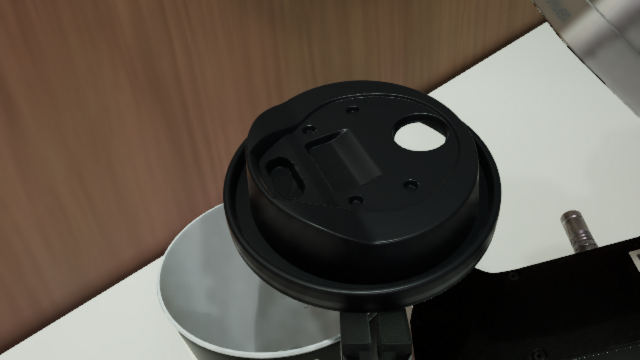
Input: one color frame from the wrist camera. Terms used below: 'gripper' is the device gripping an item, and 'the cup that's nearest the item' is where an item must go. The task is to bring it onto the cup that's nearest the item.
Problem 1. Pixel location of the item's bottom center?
(359, 194)
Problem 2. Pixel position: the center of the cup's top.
(278, 256)
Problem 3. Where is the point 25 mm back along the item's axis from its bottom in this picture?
(358, 139)
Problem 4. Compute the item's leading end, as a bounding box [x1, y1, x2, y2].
[227, 108, 496, 313]
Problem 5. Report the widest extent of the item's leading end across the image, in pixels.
270 px
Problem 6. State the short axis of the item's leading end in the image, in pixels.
204 px
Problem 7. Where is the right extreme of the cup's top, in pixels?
(399, 244)
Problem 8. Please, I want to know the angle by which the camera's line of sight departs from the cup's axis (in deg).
49°
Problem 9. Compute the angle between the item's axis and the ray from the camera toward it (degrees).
41°
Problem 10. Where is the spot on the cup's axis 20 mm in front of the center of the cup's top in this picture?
(271, 212)
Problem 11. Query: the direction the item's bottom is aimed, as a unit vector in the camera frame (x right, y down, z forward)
[0.07, 0.68, 0.73]
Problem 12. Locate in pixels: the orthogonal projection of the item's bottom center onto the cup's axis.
(269, 199)
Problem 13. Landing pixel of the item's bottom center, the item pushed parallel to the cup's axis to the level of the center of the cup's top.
(362, 251)
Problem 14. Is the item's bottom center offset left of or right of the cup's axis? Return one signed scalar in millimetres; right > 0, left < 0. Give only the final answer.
+30.5
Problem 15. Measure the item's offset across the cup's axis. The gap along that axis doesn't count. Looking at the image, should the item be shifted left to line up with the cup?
Yes
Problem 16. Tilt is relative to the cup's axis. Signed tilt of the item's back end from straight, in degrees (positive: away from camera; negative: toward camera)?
-13°
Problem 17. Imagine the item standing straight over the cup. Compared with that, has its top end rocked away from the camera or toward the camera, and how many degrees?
Toward the camera, 13 degrees.
